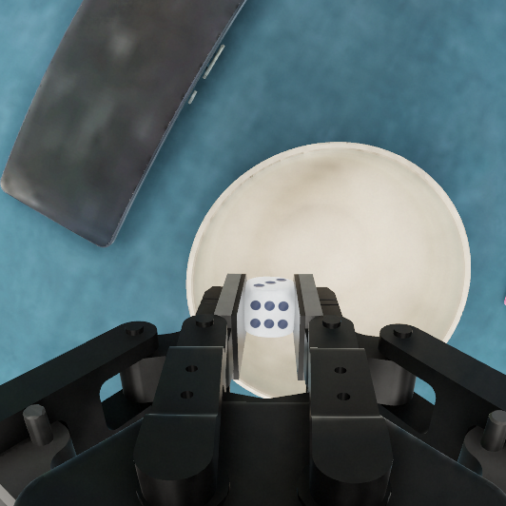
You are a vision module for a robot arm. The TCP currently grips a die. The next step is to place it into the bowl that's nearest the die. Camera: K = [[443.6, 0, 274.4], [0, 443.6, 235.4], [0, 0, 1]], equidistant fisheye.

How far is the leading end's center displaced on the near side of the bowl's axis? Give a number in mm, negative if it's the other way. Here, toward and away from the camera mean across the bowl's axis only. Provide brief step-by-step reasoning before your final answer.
Leading end at [269, 297], bowl at [335, 292]
Gap along the axis ≈ 4.0 mm
Pushed straight in, it lands at [269, 293]
Its miss has a component of 13.8 px to the near side
Scale that way ≈ 2.34 px/mm
Offset = 13.8 / 2.34 = 5.9 mm
Answer: +5.9

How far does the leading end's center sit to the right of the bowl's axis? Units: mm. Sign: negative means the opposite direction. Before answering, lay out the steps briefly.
Leading end at [269, 297], bowl at [335, 292]
Gap along the axis ≈ 4.0 mm
Pushed straight in, it lands at [269, 293]
Its miss has a component of 64.7 px left
Scale that way ≈ 2.58 px/mm
Offset = 64.7 / 2.58 = 25.1 mm
Answer: -25.1

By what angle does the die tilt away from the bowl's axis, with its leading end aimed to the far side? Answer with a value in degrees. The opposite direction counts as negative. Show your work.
Leading end at [269, 297]
10 mm back along its center line: [269, 307]
If it were straight, that would be at [270, 309]
The difference has a component of 2.4 px to the near side
At about 2.53 px/mm, that's 2.4 / 2.53 = 0.9 mm
Its tail end leans asin(0.9 / 10) = 5° that way, so its leading end points to the far side
Answer: +5

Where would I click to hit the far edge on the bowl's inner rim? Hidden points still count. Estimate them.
[355, 401]

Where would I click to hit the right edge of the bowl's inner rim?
[465, 260]

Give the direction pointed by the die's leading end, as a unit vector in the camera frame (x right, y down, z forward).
[-0.02, -0.19, 0.98]
